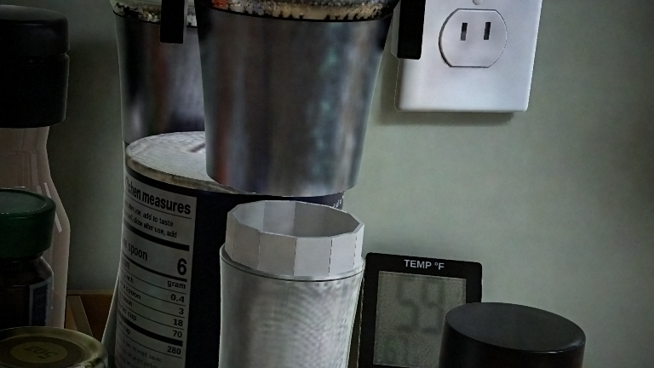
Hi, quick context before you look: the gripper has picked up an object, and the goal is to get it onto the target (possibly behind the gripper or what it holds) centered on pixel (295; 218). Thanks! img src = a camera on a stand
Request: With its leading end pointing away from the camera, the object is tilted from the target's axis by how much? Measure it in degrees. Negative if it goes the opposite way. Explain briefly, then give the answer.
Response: If it were straight, the object would be seen about 76° from end-on
It's seen about 75° from end-on
Its top leans 76 - 75 = 1° closer to the camera, so its leading end points farther from the camera
=> 1
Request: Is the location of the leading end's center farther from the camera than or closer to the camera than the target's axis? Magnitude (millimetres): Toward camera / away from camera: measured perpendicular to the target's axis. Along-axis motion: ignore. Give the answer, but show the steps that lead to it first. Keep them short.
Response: Leading end at [282, 175], target at [295, 218]
Gap along the axis ≈ 15.1 mm
Pushed straight on, it lands at [278, 221]
Its miss has a component of 4.4 px closer to the camera
Scale that way ≈ 0.85 px/mm
Offset = 4.4 / 0.85 = 5.2 mm
=> closer, 5.2 mm
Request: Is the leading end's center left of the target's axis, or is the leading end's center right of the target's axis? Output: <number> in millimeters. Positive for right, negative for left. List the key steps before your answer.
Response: Leading end at [282, 175], target at [295, 218]
Gap along the axis ≈ 15.1 mm
Pushed straight on, it lands at [278, 221]
Its miss has a component of 17.1 px left
Scale that way ≈ 3.13 px/mm
Offset = 17.1 / 3.13 = 5.5 mm
=> -5.5
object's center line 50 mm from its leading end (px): [292, 17]
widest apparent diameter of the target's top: 136 px
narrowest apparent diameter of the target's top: 36 px
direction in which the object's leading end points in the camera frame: [-0.07, 0.96, 0.27]
